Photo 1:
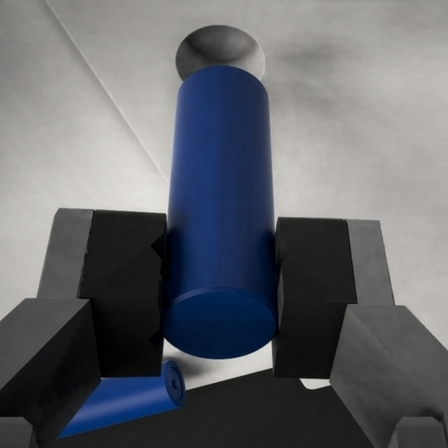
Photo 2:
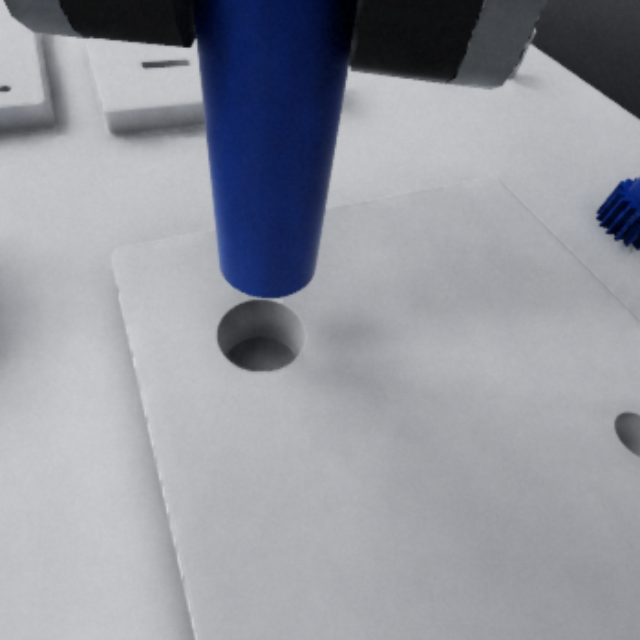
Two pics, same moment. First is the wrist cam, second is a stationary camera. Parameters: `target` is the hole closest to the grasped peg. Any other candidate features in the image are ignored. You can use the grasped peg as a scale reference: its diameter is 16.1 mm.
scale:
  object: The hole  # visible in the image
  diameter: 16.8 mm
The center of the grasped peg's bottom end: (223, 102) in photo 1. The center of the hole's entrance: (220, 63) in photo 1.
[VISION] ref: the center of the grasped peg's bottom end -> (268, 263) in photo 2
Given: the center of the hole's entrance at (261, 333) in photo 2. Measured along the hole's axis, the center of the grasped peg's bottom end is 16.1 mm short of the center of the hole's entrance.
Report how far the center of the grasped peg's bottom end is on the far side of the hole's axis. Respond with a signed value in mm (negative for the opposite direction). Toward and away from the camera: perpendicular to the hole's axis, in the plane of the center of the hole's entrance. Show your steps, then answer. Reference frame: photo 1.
Photo 1: leading end at (223, 102), hole at (220, 63)
Photo 2: leading end at (268, 263), hole at (261, 333)
Let g be the gap along the axis, d the offset away from photo 1's camera, and s the offset to the right in photo 1
s ≈ 0.5 mm
In photo 1 it looks 6.6 mm out along the axis: 0.57 g + 0.82 d = 6.6
In photo 2 it looks 11.8 mm out along the axis: 0.57 g - 0.82 d - 0.05 s = 11.8
Solving: g = 16.2 mm, d = -3.2 mm
=> -3.2

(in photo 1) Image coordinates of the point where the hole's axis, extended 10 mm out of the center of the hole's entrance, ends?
(220, 95)

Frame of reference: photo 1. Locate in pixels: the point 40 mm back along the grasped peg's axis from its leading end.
(220, 276)

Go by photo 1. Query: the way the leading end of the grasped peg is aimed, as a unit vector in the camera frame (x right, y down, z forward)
[-0.08, -0.73, 0.68]

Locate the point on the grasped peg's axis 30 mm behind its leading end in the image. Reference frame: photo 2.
(274, 74)

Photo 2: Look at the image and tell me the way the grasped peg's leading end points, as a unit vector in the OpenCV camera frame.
[-0.10, 0.58, 0.81]

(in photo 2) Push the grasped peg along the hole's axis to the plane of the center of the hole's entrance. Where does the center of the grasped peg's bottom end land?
(265, 320)

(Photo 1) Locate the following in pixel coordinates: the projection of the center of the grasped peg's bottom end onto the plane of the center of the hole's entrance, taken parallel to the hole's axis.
(223, 49)

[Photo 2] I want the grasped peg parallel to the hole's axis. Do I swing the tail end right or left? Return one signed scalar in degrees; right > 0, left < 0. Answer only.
0
